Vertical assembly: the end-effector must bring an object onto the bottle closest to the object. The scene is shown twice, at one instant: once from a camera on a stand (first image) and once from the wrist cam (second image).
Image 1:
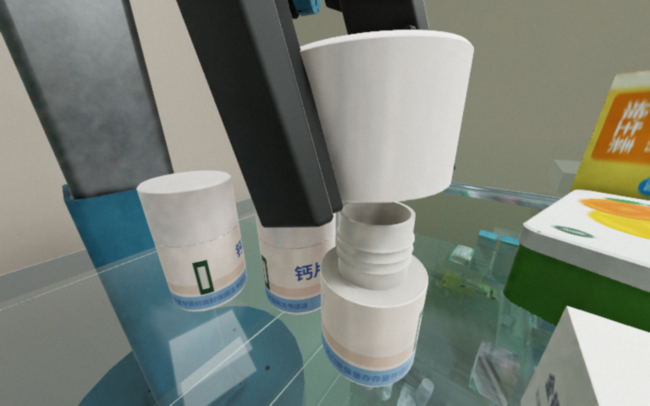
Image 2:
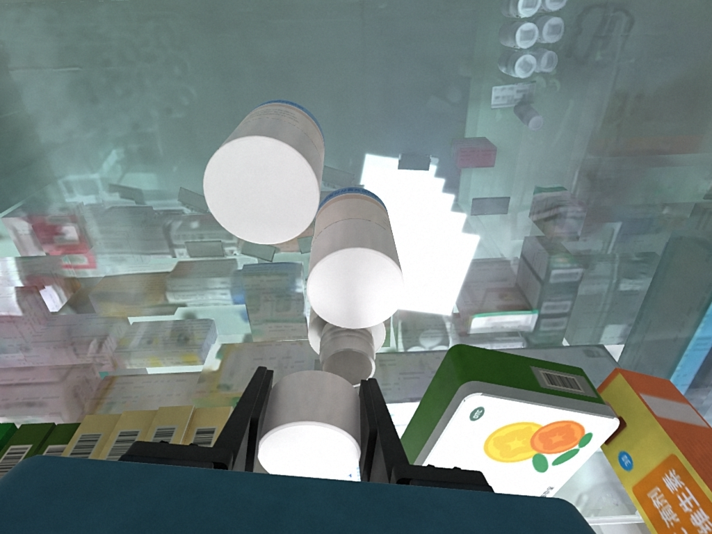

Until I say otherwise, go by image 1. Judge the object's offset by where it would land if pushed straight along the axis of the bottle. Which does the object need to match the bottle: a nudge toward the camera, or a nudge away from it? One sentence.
It needs a nudge away from the camera.
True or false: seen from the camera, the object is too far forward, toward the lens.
True
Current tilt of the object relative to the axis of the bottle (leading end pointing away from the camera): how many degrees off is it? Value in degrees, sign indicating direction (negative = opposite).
1
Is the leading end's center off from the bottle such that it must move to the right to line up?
yes
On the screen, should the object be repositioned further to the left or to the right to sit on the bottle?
It should be repositioned further to the right.
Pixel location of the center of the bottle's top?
[375, 210]
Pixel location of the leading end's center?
[365, 175]
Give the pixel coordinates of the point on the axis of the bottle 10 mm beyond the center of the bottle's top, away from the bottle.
[378, 182]
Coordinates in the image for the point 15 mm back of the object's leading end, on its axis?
[367, 115]
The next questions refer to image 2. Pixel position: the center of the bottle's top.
[347, 368]
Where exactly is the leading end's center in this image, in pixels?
[314, 402]
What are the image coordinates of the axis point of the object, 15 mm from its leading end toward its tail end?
[311, 431]
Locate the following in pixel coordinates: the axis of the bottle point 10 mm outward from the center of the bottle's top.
[347, 385]
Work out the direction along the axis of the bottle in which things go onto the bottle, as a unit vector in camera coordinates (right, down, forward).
[-0.03, -0.53, 0.85]
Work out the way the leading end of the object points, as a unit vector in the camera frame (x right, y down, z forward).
[-0.01, -0.52, 0.85]
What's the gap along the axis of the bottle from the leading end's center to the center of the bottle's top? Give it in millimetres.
16.0 mm
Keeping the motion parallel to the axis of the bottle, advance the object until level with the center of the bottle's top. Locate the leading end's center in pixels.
[316, 375]
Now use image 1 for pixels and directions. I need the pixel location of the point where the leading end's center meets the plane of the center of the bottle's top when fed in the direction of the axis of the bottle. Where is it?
[362, 228]
